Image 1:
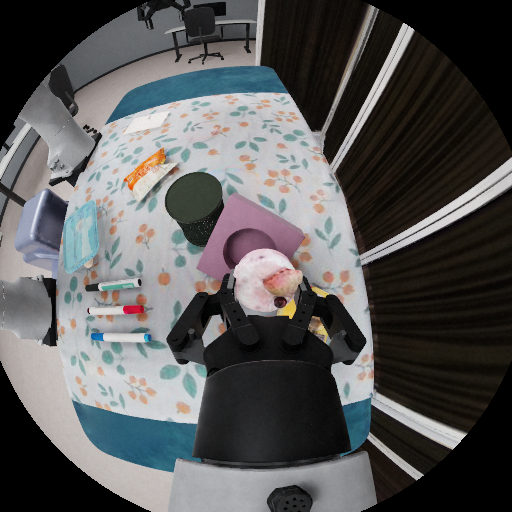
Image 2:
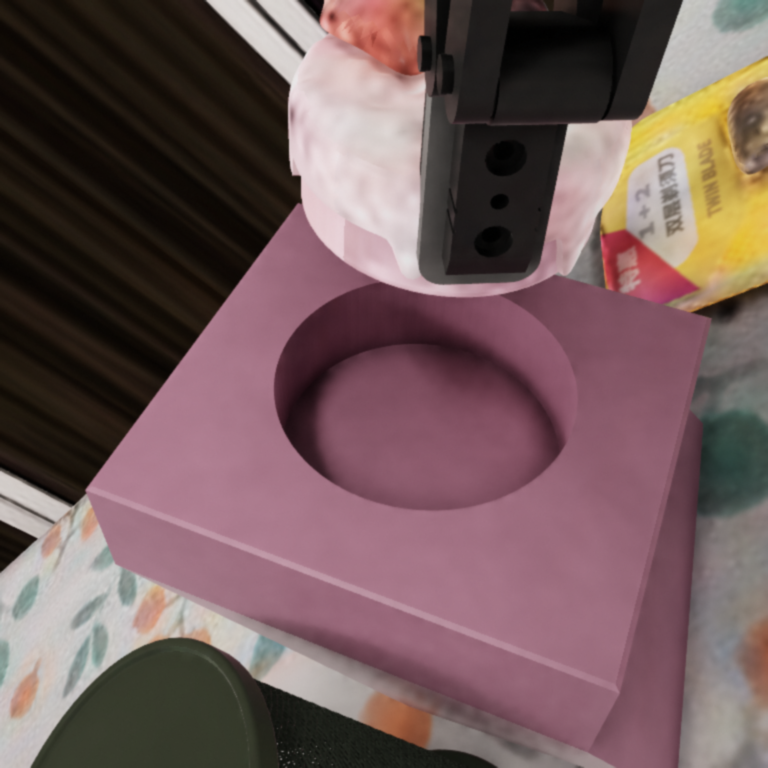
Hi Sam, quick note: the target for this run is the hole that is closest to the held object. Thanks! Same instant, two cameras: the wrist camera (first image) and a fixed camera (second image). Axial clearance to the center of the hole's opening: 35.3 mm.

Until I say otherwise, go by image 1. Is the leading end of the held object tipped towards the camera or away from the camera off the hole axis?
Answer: Towards

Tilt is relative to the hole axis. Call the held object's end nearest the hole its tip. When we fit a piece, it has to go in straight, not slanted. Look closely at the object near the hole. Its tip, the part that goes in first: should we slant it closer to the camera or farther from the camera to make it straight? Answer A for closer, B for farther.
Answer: B

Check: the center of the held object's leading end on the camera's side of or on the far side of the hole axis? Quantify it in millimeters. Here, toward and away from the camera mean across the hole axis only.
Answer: 4 mm to the far side

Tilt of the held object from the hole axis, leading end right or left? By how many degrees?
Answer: 0.9° left

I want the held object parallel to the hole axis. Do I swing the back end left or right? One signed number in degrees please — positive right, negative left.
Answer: -0.9
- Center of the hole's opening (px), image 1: [249, 254]
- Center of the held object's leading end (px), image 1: [265, 273]
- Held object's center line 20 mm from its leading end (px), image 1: [264, 284]
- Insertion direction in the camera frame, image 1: [0.06, -0.43, 0.90]
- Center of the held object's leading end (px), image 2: [447, 201]
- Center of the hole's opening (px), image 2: [425, 382]
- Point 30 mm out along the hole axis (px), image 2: [433, 286]
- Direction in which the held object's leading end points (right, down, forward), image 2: [-0.06, 0.66, 0.75]
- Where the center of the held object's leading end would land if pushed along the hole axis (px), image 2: [436, 317]
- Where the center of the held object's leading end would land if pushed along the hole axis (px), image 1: [265, 259]
